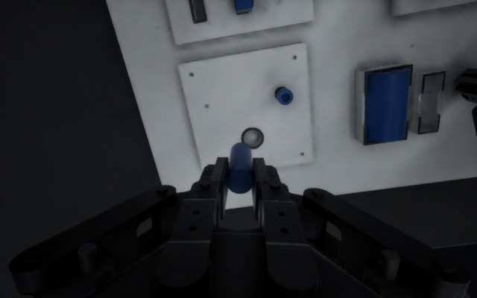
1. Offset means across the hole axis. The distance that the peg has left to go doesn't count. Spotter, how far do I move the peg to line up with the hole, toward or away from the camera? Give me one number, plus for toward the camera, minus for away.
-6.2 mm
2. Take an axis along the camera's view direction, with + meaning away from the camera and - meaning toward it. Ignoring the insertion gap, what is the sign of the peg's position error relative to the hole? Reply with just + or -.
-
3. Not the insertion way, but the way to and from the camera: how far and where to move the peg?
6.2 mm farther from the camera
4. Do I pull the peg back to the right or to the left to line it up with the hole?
right
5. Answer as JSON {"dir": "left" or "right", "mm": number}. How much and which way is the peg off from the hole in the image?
{"dir": "left", "mm": 10.5}
